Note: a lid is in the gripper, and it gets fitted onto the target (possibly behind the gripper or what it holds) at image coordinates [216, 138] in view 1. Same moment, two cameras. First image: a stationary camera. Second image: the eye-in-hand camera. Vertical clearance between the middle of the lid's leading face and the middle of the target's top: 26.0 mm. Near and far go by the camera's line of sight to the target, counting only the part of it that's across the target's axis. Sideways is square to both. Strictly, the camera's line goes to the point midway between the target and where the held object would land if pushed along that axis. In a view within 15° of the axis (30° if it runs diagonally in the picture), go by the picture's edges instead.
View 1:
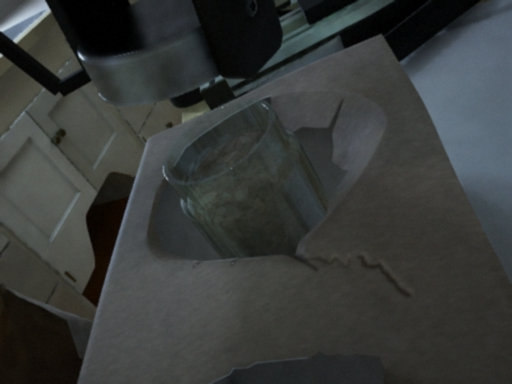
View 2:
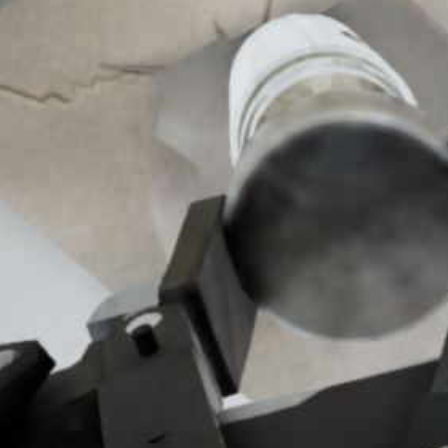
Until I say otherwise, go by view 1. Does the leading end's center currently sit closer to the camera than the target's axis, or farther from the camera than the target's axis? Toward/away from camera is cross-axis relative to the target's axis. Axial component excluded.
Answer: Farther

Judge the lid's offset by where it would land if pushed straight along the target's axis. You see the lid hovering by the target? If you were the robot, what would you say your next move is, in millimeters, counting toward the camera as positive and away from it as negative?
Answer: +1.4 mm

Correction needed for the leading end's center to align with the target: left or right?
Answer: Left

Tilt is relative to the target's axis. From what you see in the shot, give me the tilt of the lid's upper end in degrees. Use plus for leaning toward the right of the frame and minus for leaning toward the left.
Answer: 9.3°

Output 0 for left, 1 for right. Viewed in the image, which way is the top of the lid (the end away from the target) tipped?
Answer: 1
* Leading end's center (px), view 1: (175,61)
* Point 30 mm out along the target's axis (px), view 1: (160,55)
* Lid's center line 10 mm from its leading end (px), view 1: (160,26)
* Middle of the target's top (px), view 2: (334,156)
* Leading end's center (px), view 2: (351,203)
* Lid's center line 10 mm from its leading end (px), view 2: (351,227)
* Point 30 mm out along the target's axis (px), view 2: (351,195)
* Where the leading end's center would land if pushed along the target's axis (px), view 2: (336,169)
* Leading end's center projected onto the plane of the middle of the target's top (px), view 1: (222,132)

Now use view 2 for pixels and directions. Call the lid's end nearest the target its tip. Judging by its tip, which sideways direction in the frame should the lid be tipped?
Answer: Left

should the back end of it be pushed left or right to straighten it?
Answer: right
